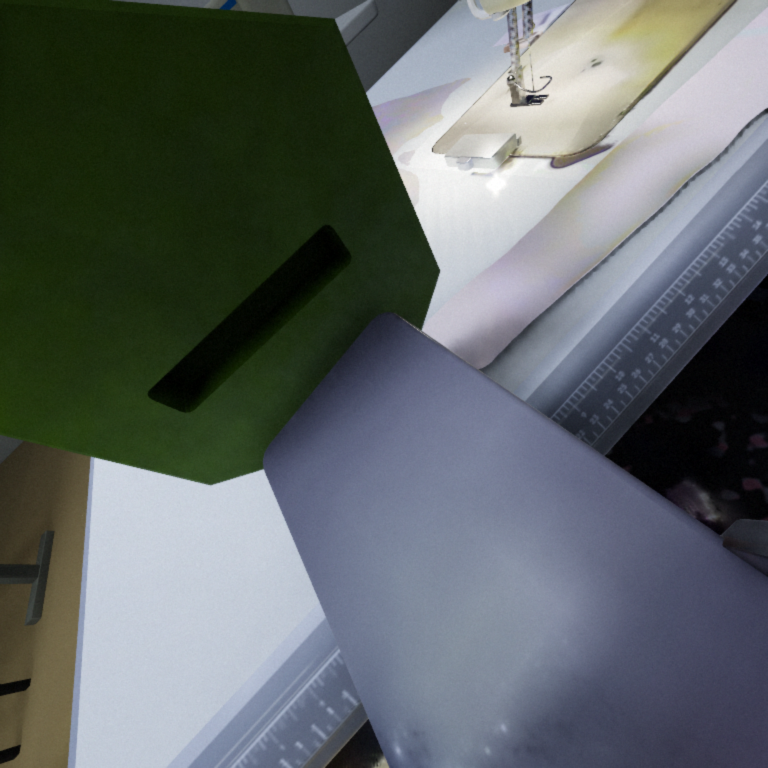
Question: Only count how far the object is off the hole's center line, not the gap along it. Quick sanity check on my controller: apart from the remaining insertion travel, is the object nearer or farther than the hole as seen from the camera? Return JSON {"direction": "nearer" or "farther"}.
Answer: {"direction": "farther"}
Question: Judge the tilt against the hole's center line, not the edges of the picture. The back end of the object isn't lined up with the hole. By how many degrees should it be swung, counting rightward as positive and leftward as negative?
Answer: -3°
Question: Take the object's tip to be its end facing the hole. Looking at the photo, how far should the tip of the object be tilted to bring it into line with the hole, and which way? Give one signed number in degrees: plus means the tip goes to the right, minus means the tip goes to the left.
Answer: 3°
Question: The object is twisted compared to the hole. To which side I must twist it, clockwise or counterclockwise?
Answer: Clockwise
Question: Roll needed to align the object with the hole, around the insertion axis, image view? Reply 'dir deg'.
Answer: cw 7
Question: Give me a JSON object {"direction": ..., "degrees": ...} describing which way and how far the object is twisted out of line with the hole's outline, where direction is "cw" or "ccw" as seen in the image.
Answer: {"direction": "ccw", "degrees": 7}
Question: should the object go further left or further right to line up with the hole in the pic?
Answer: further left
